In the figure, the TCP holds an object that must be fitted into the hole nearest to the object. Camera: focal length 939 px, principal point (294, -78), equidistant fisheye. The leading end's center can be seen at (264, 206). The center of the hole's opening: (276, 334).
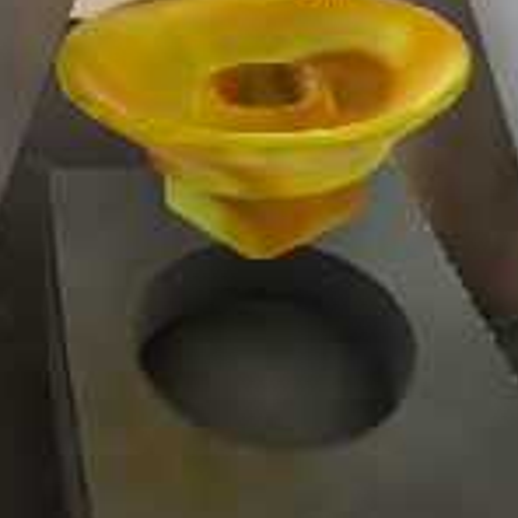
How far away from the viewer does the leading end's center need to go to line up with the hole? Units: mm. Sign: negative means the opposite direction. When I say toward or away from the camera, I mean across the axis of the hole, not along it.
-3.4
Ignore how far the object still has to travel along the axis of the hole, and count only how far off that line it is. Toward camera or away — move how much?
3.4 mm toward the camera.
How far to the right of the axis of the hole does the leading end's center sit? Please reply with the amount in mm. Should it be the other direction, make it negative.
-3.4
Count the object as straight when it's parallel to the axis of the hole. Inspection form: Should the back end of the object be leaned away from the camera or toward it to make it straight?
The back end should be leaned 7.5° toward the camera.
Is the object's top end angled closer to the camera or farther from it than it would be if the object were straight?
It's angled farther from the camera.
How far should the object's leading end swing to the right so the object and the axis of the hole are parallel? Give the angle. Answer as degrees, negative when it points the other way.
-8.7
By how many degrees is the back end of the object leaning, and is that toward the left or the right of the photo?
8.7°, toward the left.
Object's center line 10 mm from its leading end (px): (264, 114)
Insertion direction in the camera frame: [-0.14, 0.91, 0.38]
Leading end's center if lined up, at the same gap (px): (296, 235)
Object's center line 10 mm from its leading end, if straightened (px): (278, 123)
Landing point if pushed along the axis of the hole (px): (247, 306)
